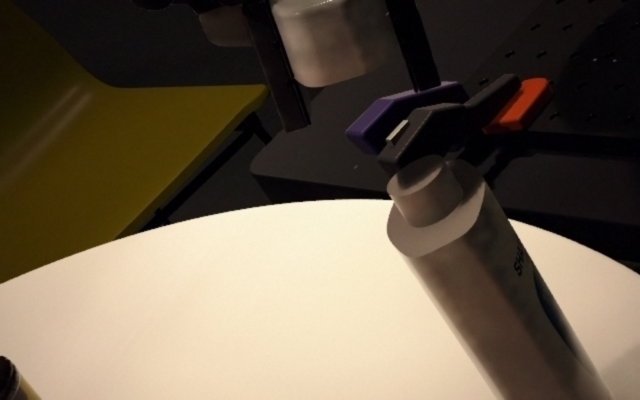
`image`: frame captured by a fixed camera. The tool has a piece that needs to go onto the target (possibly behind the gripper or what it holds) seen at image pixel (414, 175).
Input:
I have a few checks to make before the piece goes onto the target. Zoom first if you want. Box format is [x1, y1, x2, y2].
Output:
[260, 0, 550, 290]
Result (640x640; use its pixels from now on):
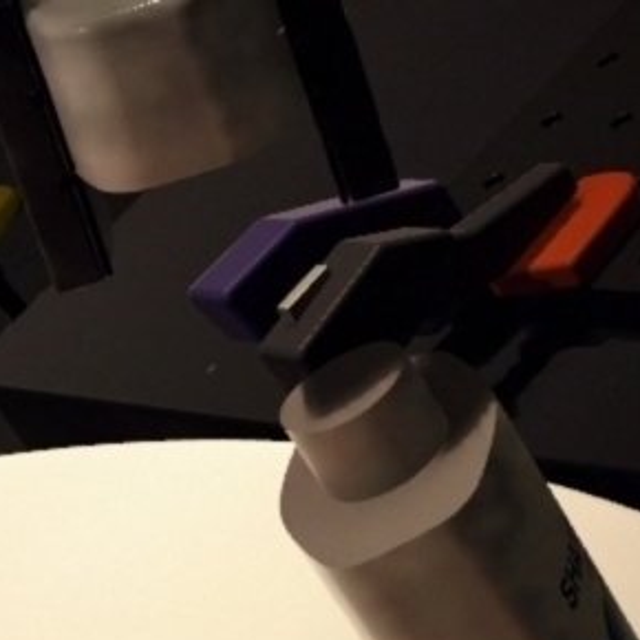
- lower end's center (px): (187, 112)
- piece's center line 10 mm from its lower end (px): (162, 37)
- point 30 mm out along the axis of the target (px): (221, 200)
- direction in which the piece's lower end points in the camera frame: [0.31, 0.86, 0.40]
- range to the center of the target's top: 43.0 cm
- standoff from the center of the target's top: 41.9 mm
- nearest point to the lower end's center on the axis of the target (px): (171, 123)
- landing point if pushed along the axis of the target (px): (356, 375)

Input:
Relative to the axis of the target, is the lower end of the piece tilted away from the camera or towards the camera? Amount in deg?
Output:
1.1° towards

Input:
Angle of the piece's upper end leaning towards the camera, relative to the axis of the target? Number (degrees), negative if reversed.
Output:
-1.1

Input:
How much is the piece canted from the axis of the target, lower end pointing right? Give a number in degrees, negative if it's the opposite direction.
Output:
-13.5

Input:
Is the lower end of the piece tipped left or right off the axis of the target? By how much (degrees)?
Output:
13.5° left
